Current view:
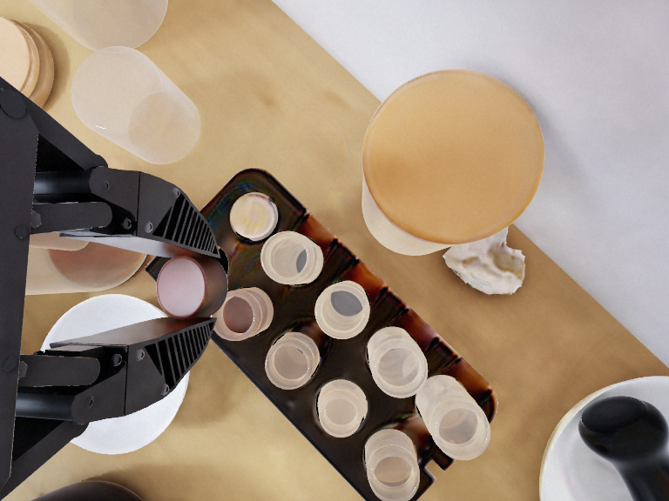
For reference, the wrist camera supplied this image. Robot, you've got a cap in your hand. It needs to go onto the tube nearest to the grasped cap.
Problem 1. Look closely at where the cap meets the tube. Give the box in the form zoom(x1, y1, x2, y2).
zoom(120, 210, 320, 410)
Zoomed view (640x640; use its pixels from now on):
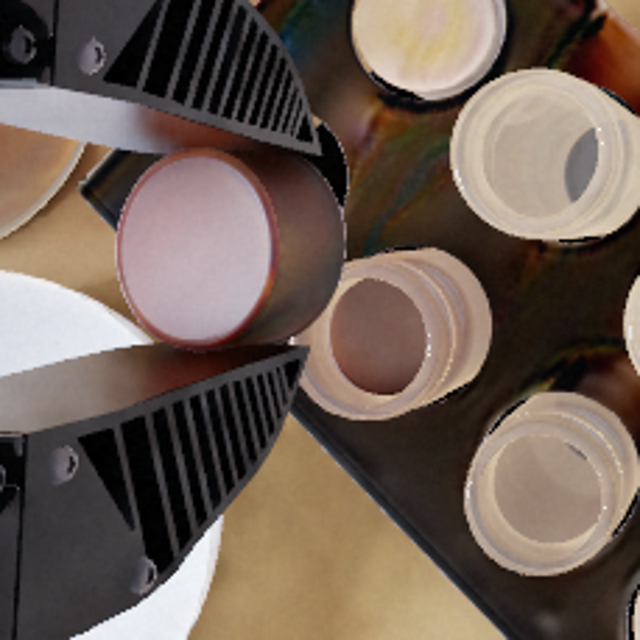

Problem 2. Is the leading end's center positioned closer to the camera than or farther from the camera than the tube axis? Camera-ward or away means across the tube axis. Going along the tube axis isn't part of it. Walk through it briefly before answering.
Leading end at (263, 245), tube at (362, 341)
Gap along the axis ≈ 14.9 mm
Pushed straight on, it lands at (300, 243)
Its miss has a component of 45.6 px farther from the camera
Scale that way ≈ 5.87 px/mm
Offset = 45.6 / 5.87 = 7.8 mm
Answer: farther

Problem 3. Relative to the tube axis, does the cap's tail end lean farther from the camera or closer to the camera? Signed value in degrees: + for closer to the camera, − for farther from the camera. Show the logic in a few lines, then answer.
If it were straight, the cap would be seen about 24° from end-on
It's seen about 39° from end-on
Its tail end leans 39 - 24 = 15° farther from the camera, so its leading end points closer to the camera
Answer: -15

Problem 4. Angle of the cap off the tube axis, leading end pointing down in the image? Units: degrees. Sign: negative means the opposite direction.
3
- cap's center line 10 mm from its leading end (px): (217, 247)
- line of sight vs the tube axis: 20°
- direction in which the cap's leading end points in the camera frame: [0.33, 0.07, 0.94]
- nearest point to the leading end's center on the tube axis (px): (329, 352)
